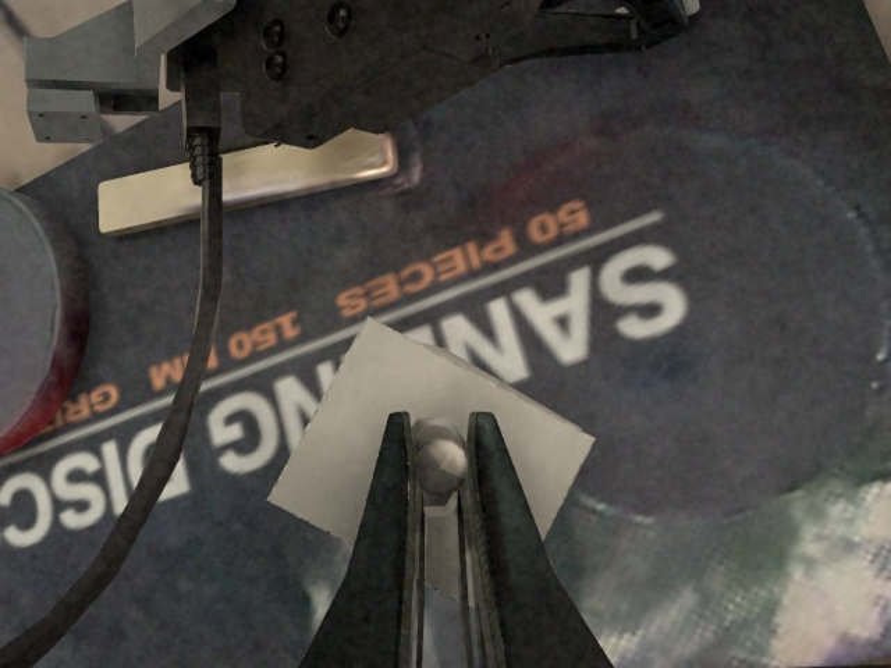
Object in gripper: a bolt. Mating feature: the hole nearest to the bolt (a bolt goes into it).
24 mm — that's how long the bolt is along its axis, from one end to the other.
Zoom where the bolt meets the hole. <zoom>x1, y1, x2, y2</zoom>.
<zoom>310, 300, 540, 530</zoom>
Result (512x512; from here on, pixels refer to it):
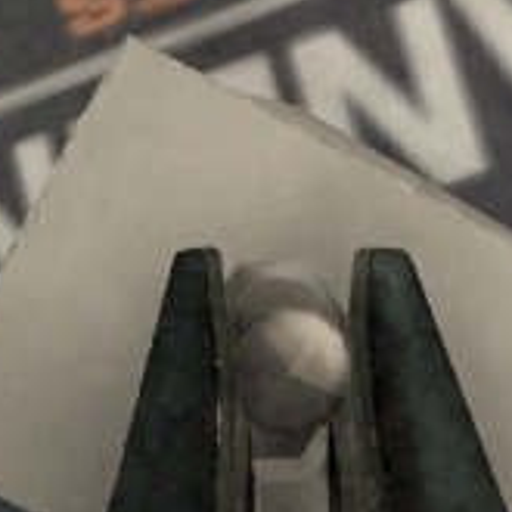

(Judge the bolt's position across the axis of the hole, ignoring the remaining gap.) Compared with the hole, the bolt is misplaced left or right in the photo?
Right

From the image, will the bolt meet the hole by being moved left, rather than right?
Yes

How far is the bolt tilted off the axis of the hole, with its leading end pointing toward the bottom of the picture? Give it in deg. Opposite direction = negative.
-5

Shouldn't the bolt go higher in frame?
No
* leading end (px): x=274, y=320
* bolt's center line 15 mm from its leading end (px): x=285, y=353
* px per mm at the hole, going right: 11.8

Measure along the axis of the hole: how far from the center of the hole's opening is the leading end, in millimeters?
Hard to tell when looking along the axis: about 0 to 17 mm. A look from the side would settle it.
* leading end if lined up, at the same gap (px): x=259, y=400
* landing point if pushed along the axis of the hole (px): x=270, y=315
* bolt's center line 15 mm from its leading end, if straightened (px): x=285, y=333
